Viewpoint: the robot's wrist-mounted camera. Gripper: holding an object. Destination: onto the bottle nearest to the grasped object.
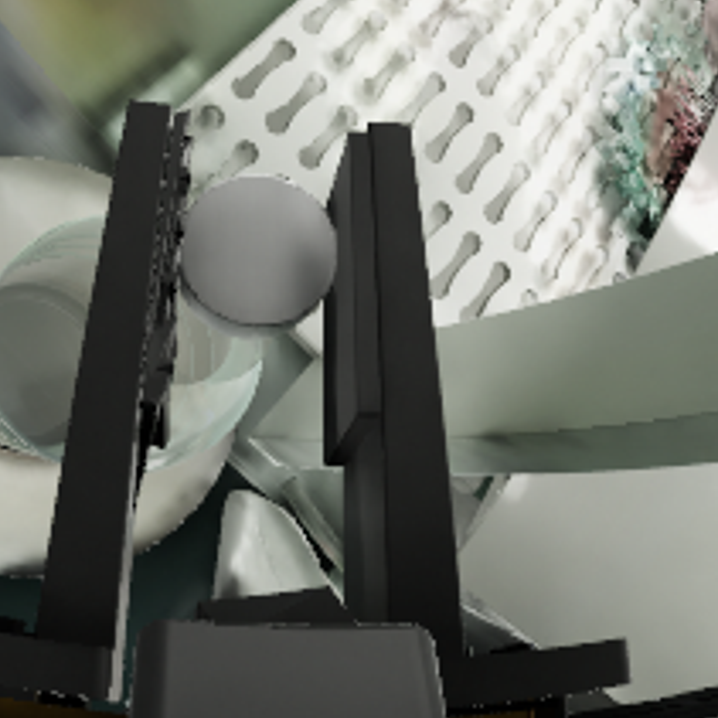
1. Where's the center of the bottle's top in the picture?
(213, 319)
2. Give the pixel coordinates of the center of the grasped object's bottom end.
(250, 267)
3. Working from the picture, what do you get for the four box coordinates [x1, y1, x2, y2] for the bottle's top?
[149, 257, 273, 383]
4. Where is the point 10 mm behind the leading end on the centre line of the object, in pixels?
(256, 254)
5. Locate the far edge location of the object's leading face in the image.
(318, 240)
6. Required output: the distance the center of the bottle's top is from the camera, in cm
16.3 cm
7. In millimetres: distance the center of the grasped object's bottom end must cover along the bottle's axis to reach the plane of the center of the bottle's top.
7.2 mm
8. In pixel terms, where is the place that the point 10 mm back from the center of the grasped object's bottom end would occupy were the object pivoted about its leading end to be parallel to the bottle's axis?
(274, 258)
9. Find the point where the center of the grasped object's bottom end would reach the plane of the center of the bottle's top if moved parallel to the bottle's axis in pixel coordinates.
(235, 274)
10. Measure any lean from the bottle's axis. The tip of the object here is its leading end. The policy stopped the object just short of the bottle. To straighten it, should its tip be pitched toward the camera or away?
Its tip should be pitched toward the camera.
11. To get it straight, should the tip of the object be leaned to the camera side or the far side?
Lean it 14° to the camera side.
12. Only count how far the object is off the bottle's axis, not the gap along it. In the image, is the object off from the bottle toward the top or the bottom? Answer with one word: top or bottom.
top
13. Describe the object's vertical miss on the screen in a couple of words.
Too far up
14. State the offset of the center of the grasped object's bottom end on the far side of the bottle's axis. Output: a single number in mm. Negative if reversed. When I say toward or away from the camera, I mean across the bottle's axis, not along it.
6.7
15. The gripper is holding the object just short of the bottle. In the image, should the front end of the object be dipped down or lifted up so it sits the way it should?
up
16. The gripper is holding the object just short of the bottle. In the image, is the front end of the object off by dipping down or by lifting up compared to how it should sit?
down
